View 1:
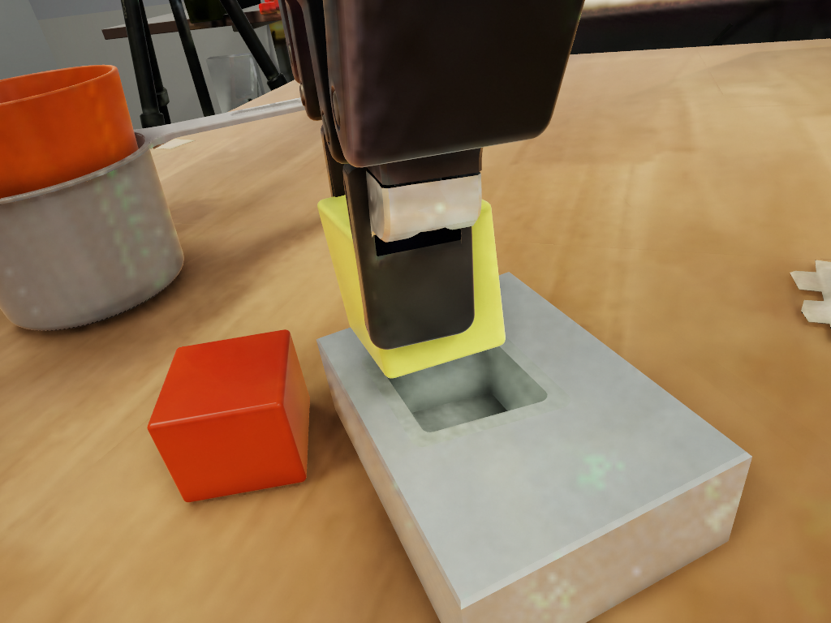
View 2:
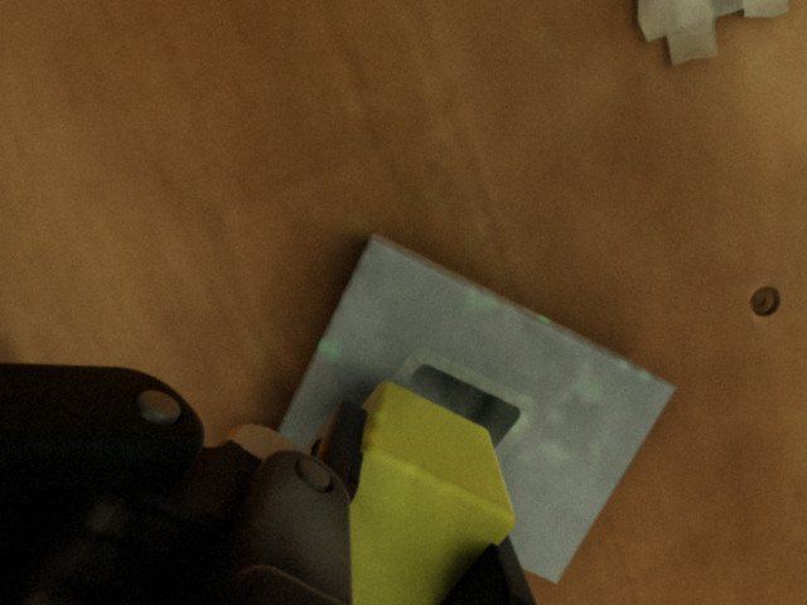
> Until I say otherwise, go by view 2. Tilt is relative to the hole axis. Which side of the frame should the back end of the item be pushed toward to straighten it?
Right

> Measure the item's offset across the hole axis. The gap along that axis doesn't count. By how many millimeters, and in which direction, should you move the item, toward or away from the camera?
1.2 mm away from the camera

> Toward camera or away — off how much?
1.2 mm toward the camera.

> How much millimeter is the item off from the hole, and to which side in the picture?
9.5 mm to the left

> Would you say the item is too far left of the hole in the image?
Yes
